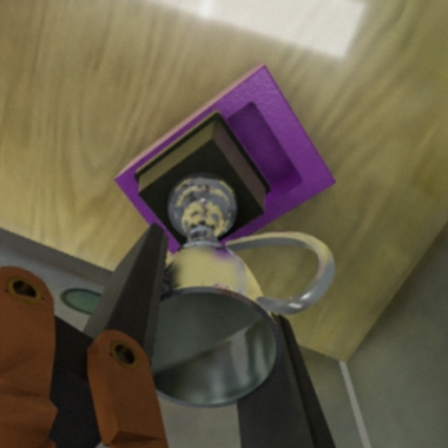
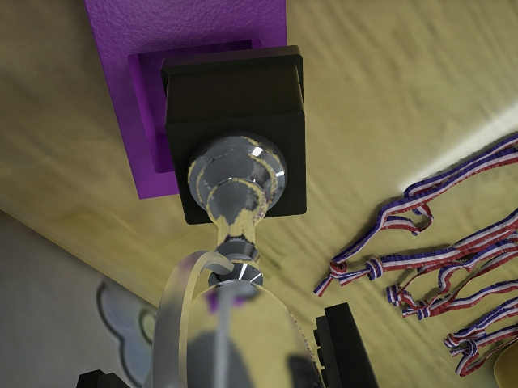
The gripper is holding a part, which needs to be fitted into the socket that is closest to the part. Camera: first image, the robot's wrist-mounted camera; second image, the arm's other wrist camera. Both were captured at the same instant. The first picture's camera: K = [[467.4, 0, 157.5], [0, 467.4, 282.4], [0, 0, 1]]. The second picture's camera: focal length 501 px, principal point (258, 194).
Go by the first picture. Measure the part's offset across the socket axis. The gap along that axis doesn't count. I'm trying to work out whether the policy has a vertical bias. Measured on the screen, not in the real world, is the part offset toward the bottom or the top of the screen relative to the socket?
Top

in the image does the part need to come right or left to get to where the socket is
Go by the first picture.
right

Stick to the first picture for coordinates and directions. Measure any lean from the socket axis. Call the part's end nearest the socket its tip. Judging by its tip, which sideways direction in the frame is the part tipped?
Left

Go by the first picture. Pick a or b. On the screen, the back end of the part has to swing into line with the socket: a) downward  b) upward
b
